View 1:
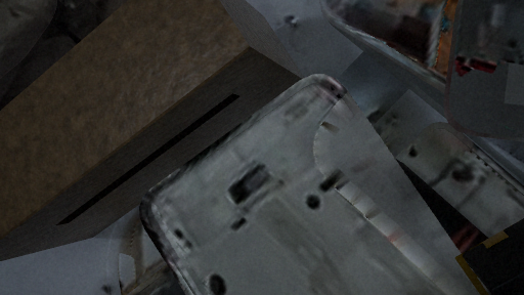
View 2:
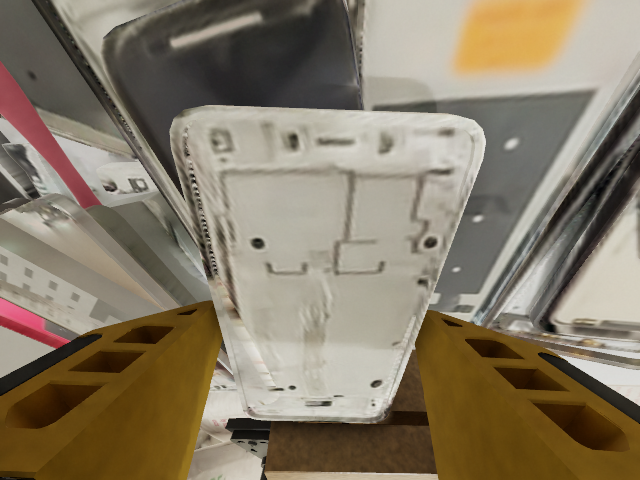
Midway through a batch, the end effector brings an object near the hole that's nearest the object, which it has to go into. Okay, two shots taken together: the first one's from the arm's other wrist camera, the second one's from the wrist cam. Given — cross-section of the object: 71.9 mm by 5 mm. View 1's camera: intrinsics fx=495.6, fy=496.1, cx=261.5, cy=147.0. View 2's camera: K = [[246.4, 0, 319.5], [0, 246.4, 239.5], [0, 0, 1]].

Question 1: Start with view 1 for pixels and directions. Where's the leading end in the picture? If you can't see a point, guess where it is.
(224,136)
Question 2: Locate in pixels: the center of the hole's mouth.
(143,163)
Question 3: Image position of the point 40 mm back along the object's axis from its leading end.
(302,254)
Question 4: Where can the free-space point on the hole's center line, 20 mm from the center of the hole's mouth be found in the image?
(175,218)
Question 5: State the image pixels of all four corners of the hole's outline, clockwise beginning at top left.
(54,226), (232,93), (240,96), (68,223)
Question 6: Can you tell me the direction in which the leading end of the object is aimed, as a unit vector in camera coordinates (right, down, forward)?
[-0.55, -0.83, 0.09]
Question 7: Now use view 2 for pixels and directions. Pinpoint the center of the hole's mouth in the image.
(364,417)
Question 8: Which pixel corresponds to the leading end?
(315,416)
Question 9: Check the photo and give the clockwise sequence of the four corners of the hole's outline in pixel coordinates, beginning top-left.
(299,408), (428,411), (432,425), (298,423)
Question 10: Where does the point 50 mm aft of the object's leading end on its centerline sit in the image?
(317,359)
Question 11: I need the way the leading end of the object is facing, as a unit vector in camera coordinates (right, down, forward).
[-0.03, 0.85, 0.53]
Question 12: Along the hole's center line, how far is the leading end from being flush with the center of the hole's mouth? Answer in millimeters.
8.7 mm
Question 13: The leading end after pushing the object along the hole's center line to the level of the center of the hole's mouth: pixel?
(315,422)
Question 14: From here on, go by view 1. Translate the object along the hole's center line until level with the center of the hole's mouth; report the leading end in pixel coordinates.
(209,111)
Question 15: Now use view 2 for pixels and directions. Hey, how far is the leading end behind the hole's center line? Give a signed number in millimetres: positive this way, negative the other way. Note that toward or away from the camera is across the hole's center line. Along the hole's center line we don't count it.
-11.5
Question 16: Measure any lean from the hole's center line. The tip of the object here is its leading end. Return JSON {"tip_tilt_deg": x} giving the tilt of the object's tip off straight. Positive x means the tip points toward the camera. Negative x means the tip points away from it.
{"tip_tilt_deg": 5}
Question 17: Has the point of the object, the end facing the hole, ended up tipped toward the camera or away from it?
Toward the camera
